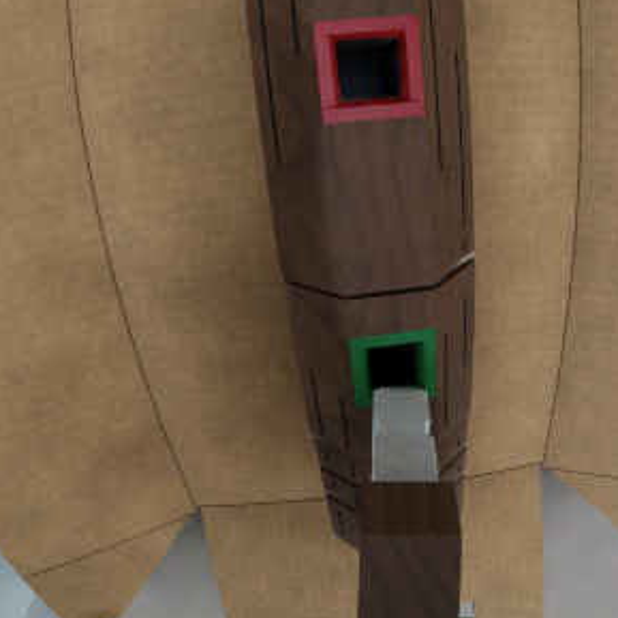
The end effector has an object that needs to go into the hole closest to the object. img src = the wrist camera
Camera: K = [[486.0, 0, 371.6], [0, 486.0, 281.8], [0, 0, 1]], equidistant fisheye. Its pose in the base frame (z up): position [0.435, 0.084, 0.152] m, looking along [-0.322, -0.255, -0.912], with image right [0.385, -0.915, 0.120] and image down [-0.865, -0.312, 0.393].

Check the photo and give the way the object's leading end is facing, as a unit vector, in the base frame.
[0.06, -0.11, -0.99]
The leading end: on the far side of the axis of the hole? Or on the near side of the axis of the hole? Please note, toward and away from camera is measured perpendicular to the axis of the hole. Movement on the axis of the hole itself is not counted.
Far side
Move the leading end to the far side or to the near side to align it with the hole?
Near side
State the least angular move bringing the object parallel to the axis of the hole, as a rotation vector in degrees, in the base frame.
[7, 4, 0]
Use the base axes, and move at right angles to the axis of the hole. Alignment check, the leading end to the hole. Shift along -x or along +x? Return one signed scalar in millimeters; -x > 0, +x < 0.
-3.9
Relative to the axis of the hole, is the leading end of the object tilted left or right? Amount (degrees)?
7.4° right
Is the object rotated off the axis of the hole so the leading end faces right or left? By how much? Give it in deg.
7.4° right
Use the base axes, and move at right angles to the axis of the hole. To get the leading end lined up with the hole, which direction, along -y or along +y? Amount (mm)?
1.4 mm +y
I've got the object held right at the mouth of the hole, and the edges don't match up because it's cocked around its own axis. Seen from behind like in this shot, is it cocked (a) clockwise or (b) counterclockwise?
a
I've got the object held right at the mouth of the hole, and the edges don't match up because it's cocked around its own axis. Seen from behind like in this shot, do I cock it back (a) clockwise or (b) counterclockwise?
b
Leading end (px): (398, 401)
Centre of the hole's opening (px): (394, 369)
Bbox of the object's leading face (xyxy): [376, 384, 421, 417]
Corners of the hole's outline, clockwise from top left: (364, 349), (422, 342), (423, 388), (368, 396)
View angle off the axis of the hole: 34.9°
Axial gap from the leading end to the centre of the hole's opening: 7.5 mm
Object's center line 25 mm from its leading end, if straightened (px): (418, 475)
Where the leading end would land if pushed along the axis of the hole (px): (393, 383)
